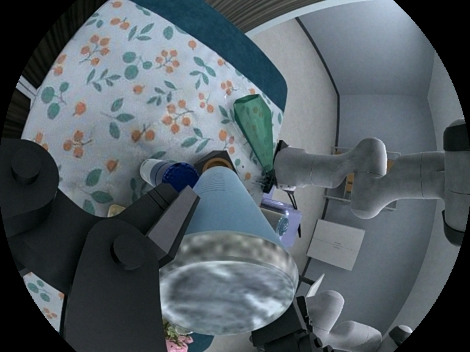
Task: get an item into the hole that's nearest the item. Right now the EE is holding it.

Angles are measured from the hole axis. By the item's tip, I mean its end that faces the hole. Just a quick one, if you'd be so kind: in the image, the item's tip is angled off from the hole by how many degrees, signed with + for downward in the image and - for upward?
-4°
